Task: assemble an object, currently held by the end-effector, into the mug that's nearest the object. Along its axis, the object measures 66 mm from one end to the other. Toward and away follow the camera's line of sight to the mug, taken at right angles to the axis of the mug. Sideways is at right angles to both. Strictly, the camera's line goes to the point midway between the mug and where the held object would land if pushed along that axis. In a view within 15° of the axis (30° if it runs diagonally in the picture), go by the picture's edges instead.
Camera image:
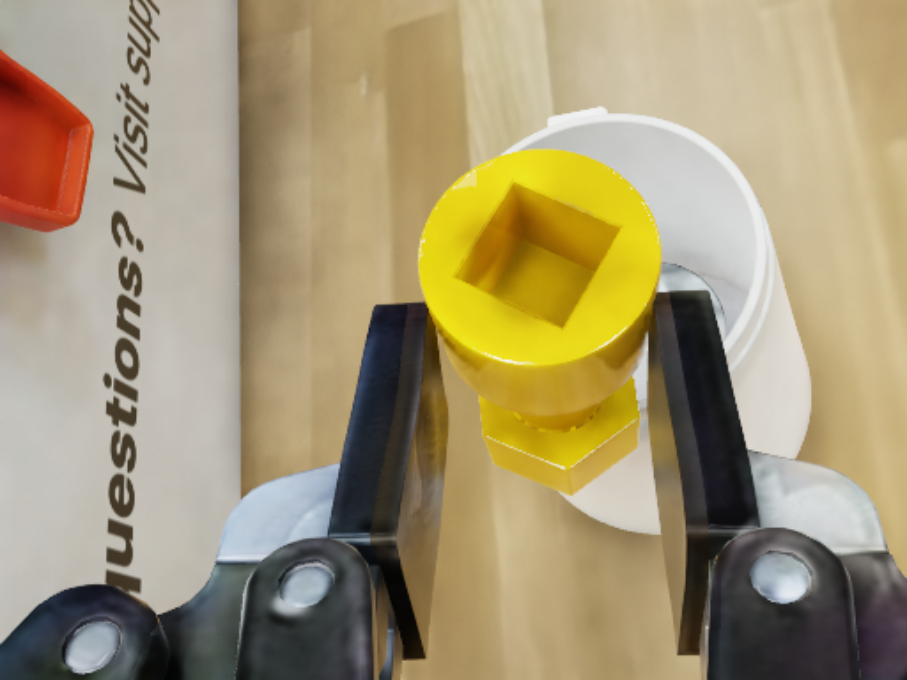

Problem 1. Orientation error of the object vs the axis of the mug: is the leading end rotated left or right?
Left
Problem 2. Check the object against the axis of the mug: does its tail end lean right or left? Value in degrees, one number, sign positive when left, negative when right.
-10
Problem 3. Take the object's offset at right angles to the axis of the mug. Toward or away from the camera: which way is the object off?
Toward the camera
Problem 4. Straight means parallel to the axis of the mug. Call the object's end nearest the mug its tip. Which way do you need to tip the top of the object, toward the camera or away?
away
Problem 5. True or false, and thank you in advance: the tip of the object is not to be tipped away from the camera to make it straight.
True
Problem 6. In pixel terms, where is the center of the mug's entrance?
[592, 258]
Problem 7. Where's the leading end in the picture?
[560, 417]
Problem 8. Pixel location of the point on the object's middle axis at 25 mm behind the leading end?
[554, 370]
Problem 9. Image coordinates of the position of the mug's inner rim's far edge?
[521, 149]
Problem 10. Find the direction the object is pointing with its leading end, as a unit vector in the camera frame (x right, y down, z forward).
[0.13, 0.36, 0.92]
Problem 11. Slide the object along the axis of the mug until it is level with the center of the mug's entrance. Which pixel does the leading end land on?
[565, 423]
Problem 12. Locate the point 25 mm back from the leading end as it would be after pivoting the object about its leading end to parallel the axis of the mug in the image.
[521, 368]
